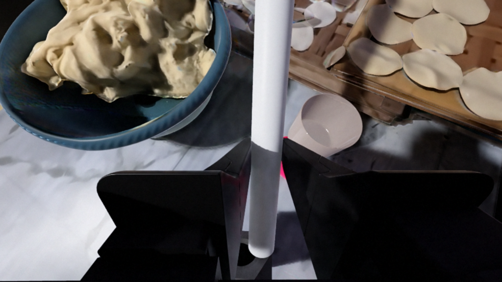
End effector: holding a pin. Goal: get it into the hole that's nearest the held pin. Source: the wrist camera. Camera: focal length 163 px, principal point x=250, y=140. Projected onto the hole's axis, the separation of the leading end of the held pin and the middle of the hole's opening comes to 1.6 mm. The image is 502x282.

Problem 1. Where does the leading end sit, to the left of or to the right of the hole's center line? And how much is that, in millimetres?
15.1 mm right
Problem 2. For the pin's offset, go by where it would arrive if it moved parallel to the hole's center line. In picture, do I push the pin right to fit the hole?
No
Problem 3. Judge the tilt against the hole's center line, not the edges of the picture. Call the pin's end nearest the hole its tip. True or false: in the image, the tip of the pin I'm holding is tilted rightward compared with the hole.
False
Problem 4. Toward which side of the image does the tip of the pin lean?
Left
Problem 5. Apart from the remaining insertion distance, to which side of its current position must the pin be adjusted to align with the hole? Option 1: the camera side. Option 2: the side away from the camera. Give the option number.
1
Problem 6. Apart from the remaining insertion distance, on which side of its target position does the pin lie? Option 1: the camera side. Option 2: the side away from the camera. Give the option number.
2
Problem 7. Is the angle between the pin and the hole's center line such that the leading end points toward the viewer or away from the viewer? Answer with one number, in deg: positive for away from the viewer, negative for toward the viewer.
0.4
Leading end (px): x=261, y=246
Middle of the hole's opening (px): x=241, y=251
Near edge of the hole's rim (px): x=241, y=266
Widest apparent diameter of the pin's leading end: 26 px
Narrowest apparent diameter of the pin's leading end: 22 px
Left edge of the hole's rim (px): x=226, y=251
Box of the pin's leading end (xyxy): [248, 235, 274, 258]
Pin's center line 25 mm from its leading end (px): x=262, y=219
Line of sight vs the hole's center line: 40.8 degrees
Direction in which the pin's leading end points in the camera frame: [-0.03, 0.96, 0.27]
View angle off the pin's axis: 41.8 degrees
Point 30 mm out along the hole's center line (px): x=239, y=218
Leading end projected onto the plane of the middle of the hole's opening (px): x=261, y=247
